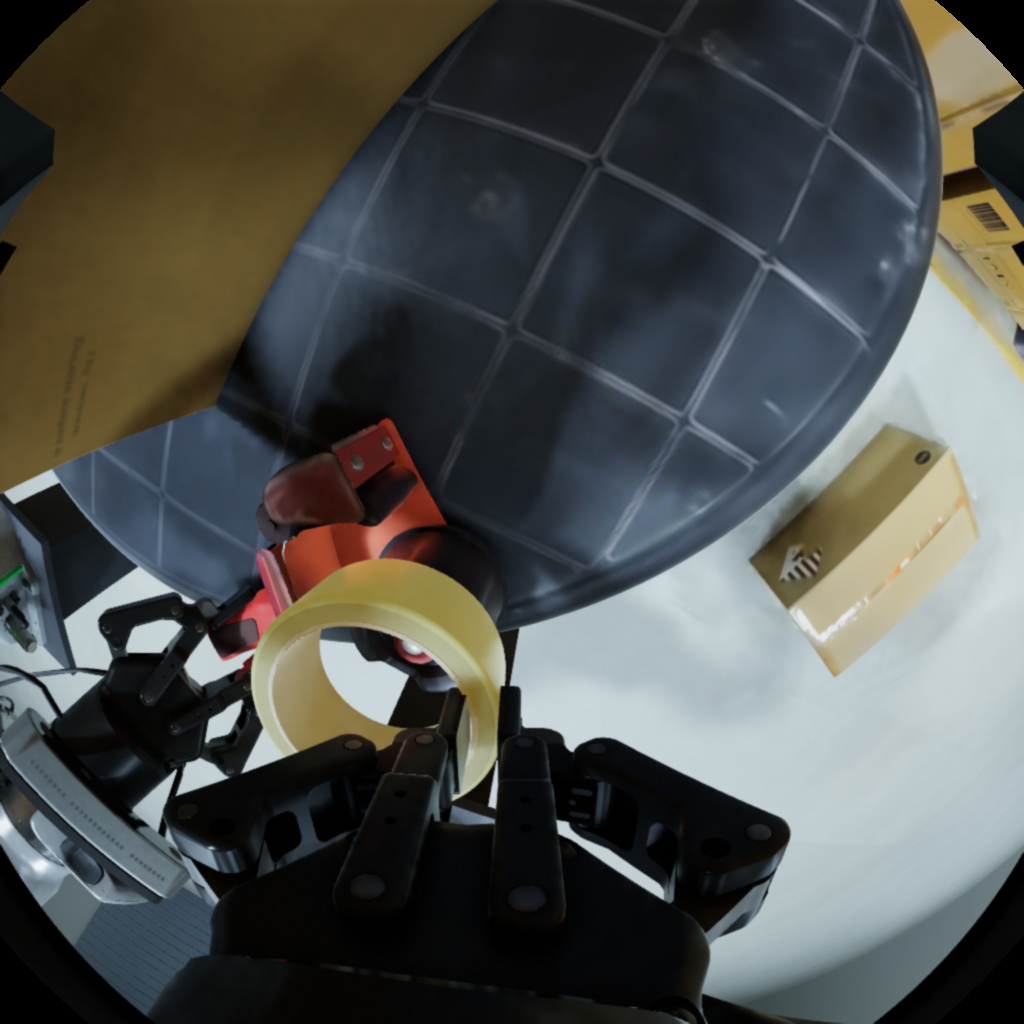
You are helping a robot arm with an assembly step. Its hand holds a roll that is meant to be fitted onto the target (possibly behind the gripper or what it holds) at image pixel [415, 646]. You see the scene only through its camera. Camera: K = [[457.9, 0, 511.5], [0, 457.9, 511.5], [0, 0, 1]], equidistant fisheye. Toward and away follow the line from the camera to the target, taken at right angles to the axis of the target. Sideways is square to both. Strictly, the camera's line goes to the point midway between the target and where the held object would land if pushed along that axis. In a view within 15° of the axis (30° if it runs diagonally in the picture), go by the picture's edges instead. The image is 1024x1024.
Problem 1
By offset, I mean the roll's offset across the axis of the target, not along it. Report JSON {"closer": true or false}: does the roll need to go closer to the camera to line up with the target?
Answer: {"closer": false}
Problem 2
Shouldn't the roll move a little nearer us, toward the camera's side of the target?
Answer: No
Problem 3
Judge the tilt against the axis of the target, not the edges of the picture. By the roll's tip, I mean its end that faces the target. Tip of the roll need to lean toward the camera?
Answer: Yes
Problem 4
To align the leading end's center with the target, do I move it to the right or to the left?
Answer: right
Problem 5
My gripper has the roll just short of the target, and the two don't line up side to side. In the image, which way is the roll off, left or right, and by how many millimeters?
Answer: Left, 4.6 mm
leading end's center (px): (397, 661)
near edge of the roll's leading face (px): (441, 571)
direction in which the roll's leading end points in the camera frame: [0.01, -0.16, 0.99]
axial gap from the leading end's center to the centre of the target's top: 17.2 mm
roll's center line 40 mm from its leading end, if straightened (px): (366, 723)
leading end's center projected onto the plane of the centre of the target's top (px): (408, 639)
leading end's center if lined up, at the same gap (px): (404, 669)
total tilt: 13 degrees
